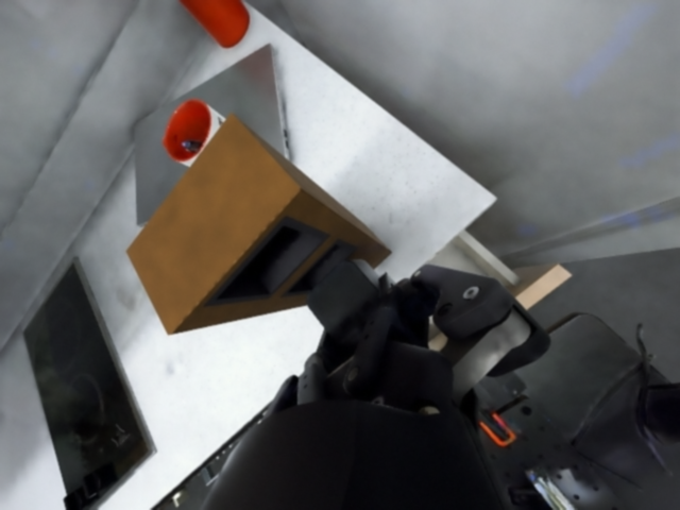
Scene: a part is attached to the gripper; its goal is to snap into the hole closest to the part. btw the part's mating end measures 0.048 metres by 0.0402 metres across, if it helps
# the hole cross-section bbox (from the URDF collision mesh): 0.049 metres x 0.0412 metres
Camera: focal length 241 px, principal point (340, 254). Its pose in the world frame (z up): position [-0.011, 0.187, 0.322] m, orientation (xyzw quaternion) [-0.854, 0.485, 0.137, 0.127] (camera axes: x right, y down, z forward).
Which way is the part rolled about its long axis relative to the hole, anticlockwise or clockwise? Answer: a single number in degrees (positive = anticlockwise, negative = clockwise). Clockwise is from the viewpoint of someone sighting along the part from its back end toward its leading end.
2

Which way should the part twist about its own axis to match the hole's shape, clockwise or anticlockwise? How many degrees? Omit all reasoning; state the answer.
clockwise, 2 deg

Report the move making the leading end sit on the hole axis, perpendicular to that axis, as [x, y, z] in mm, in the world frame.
[-1.2, 0.3, 8.3]

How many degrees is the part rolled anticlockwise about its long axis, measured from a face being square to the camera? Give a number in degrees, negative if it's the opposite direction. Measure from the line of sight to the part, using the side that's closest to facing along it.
18

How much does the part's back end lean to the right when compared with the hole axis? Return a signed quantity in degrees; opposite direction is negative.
0

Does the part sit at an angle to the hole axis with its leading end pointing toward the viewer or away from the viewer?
toward

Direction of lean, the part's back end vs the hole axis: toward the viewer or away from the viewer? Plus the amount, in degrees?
away, 4 deg

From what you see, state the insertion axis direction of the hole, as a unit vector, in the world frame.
[0.28, 0.96, 0.00]

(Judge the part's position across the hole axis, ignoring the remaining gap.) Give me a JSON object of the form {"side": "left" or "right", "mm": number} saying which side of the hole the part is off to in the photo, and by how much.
{"side": "right", "mm": 4}

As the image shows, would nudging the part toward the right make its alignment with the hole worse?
Yes

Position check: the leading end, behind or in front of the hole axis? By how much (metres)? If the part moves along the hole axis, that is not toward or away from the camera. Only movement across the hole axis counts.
Hard to tell from this view: somewhere between 0.004 m behind and 0.016 m behind. I'd look again from closer, or from another side.

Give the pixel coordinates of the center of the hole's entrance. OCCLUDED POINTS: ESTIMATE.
(322, 270)

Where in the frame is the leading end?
(333, 275)

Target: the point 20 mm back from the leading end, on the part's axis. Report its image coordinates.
(349, 294)

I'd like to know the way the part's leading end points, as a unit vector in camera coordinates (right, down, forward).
[-0.64, -0.74, 0.23]

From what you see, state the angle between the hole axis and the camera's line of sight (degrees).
72 deg

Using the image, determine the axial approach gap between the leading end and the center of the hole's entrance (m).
0.006 m

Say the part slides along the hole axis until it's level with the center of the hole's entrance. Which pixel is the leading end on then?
(328, 269)
